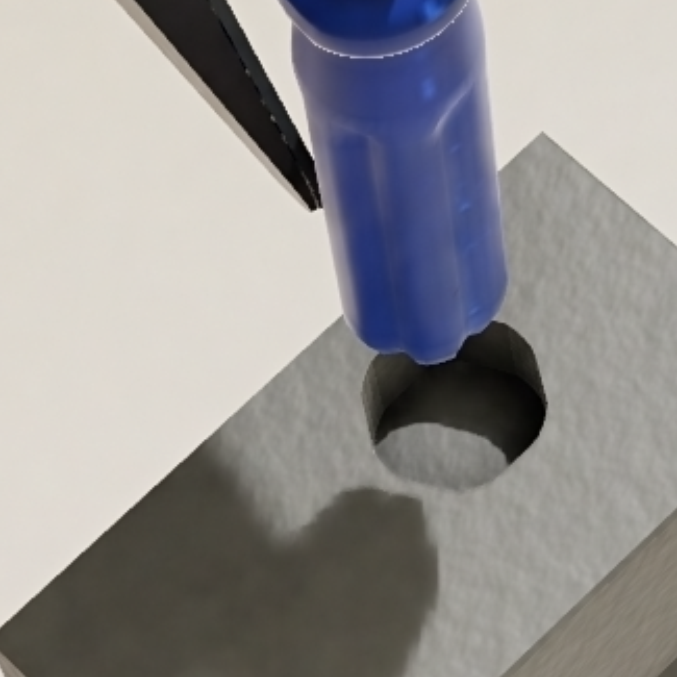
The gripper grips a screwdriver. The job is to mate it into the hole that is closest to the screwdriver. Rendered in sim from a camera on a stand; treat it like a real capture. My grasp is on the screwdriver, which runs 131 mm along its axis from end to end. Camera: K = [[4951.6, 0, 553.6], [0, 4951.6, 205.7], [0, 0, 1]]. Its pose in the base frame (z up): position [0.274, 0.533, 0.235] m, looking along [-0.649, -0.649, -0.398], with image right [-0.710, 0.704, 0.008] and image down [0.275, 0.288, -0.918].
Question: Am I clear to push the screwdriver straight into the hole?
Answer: No. Tilt the screwdriver's tail end 3° away from the viewer, pivoting on its leading end. Then push it straight in.

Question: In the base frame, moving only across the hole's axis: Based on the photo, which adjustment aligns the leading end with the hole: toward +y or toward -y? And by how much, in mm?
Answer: 0.0 mm

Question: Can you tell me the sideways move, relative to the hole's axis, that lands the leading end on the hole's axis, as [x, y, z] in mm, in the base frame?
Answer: [-0.7, 0.0, 0.5]

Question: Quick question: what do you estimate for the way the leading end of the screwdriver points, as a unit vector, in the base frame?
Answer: [-0.50, -0.45, -0.74]

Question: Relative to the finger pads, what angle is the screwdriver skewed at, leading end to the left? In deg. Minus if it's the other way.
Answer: 3
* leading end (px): [425, 304]
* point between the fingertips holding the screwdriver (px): [403, 168]
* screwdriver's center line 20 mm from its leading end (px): [409, 202]
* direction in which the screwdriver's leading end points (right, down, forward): [0.04, 0.41, 0.91]
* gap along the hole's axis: 19.6 mm
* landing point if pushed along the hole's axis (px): [447, 407]
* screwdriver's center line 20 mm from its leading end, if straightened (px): [400, 190]
